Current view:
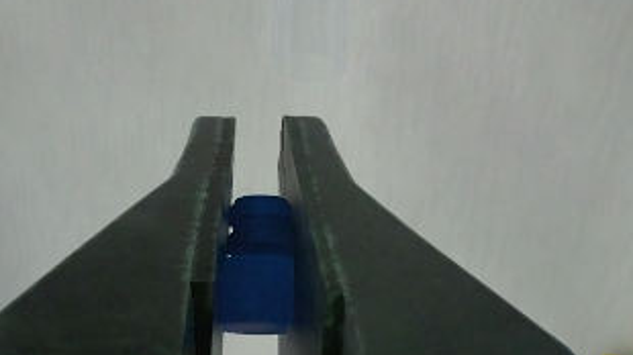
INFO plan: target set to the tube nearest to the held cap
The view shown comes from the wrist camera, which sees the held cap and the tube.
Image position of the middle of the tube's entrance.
(308, 66)
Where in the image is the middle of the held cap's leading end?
(261, 201)
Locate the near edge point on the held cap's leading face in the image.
(261, 192)
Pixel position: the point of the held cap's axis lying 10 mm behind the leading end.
(260, 271)
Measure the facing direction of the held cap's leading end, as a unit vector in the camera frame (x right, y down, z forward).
[0.00, -0.94, 0.34]
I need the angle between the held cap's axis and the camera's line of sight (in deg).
75
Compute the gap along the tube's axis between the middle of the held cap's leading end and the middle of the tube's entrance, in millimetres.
22.6
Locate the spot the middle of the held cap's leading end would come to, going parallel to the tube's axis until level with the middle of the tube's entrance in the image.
(269, 55)
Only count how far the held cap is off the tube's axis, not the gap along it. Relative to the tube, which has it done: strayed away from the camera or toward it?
toward
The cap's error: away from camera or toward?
Toward the camera.
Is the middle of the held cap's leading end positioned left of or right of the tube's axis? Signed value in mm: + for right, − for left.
-5.9
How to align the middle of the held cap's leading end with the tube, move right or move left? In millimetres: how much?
5.9 mm right
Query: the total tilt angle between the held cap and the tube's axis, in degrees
2
